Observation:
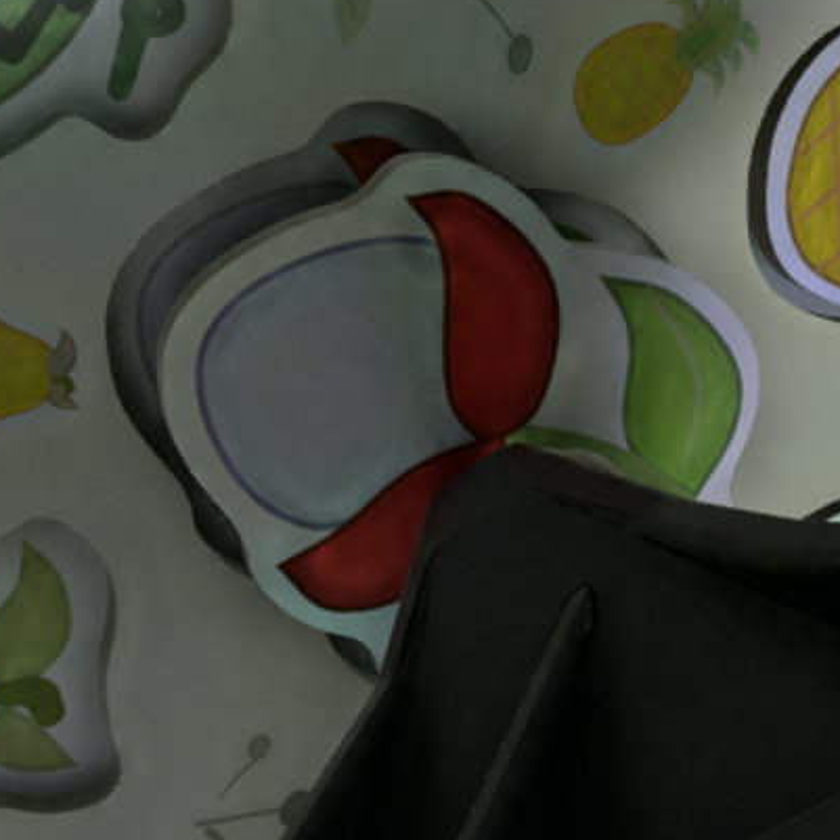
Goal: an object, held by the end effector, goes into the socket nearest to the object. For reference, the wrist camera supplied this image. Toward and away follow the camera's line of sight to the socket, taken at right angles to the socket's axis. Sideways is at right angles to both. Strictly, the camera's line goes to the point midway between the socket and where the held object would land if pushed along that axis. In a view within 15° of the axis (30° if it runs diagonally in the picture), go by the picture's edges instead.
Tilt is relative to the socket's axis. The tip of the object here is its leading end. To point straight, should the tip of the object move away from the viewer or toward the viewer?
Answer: toward
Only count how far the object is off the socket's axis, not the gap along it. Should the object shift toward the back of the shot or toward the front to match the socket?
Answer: Toward the front
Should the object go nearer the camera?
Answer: Yes
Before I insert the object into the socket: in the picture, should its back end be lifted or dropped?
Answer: Lifted
